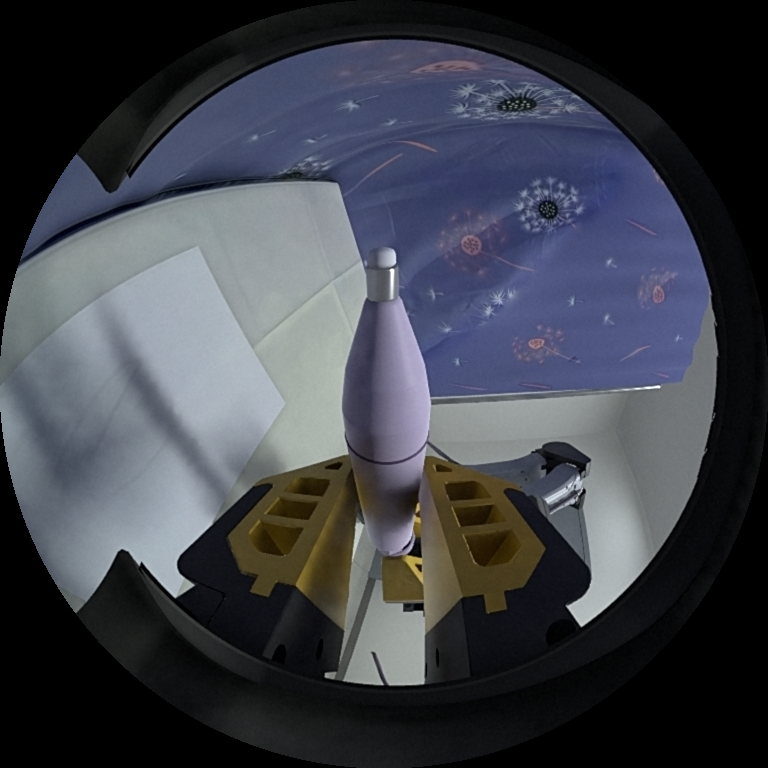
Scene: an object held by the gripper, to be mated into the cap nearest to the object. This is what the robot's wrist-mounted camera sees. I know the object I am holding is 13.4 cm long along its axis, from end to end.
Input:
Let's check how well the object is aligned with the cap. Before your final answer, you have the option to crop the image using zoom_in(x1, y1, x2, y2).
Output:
zoom_in(350, 490, 450, 590)
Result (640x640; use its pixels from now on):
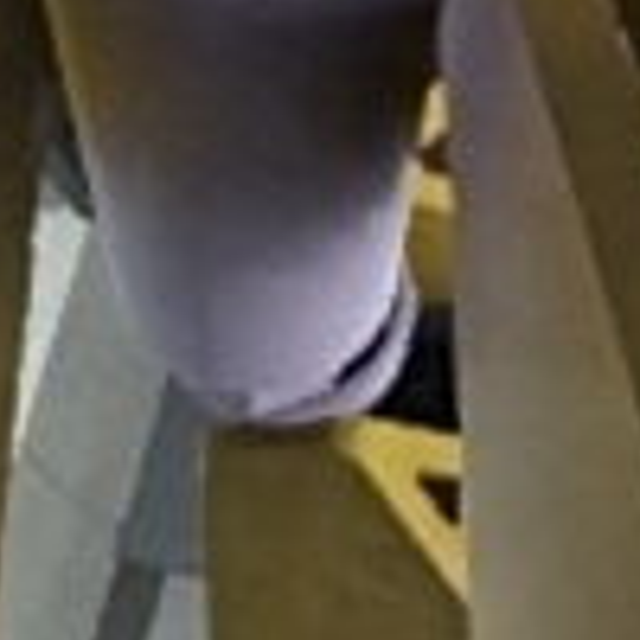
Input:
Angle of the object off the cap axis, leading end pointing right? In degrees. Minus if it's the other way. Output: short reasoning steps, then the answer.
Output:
Leading end at (256, 322)
50 mm back along its center line: (249, 61)
If it were straight, that would be at (247, 125)
The difference has a component of 2.9 px right
At about 17.33 px/mm, that's 2.9 / 17.33 = 0.2 mm
Its tail end leans asin(0.2 / 50) = 0° that way
=> 0
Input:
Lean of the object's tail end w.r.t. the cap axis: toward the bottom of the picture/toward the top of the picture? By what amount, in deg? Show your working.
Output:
Leading end at (256, 322)
50 mm back along its center line: (249, 61)
If it were straight, that would be at (247, 125)
The difference has a component of 65.1 px toward the top of the picture
At about 15.6 px/mm, that's 65.1 / 15.6 = 4.2 mm
Its tail end leans asin(4.2 / 50) = 5° that way, so its leading end points toward the bottom of the picture
=> up, 5°
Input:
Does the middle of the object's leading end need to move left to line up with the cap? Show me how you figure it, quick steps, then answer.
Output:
Leading end at (256, 322), cap at (288, 296)
Gap along the axis ≈ 3.8 mm
Pushed straight in, it lands at (257, 332)
Its miss has a component of 31.9 px left
Scale that way ≈ 11.78 px/mm
Offset = 31.9 / 11.78 = 2.7 mm
=> no
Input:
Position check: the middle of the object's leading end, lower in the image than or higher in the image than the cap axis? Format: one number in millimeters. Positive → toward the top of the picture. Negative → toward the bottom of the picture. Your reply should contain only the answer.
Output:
-3.2
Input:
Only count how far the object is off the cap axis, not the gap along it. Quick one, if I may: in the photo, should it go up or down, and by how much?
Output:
Up, 3.2 mm
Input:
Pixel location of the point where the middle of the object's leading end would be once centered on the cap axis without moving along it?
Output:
(288, 286)
